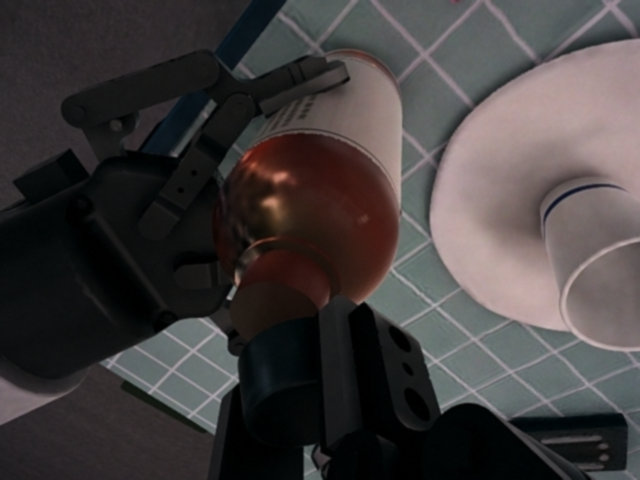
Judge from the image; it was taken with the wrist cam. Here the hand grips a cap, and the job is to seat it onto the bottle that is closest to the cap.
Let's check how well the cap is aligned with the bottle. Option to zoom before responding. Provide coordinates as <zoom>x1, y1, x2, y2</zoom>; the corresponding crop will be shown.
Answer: <zoom>190, 200, 440, 450</zoom>
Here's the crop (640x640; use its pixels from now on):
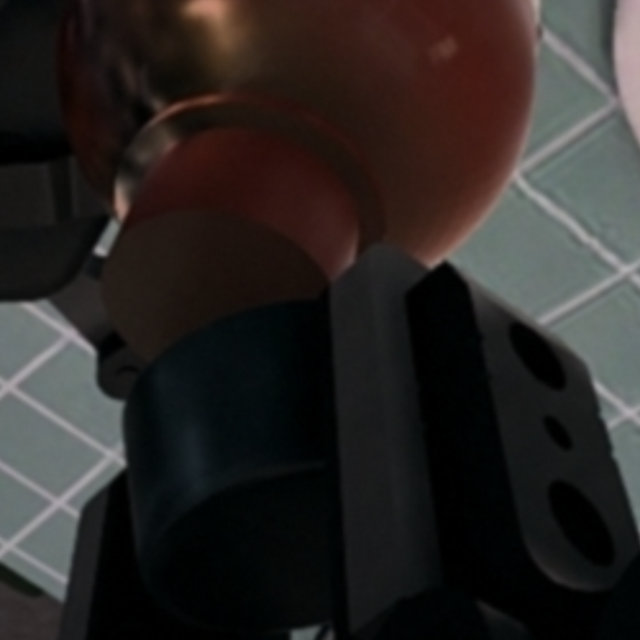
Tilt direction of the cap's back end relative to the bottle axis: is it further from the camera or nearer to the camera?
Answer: Further
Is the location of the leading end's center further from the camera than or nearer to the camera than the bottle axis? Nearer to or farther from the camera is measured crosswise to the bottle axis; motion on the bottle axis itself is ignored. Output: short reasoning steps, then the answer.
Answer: Leading end at [279, 401], bottle at [218, 306]
Gap along the axis ≈ 7.6 mm
Pushed straight on, it lands at [292, 346]
Its miss has a component of 17.2 px further from the camera
Scale that way ≈ 6.94 px/mm
Offset = 17.2 / 6.94 = 2.5 mm
So: Further
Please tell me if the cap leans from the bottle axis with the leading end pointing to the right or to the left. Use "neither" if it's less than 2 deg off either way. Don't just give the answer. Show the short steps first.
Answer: Leading end at [279, 401]
10 mm back along its center line: [298, 490]
If it were straight, that would be at [258, 483]
The difference has a component of 41.5 px to the right
At about 10.9 px/mm, that's 41.5 / 10.9 = 3.8 mm
Its back end leans asin(3.8 / 10) = 22° that way, so its leading end points to the left
So: Left
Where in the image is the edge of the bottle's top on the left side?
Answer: [100, 271]
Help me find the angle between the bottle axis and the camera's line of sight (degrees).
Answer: 45 deg
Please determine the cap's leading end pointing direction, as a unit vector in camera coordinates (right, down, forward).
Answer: [-0.21, -0.64, 0.74]
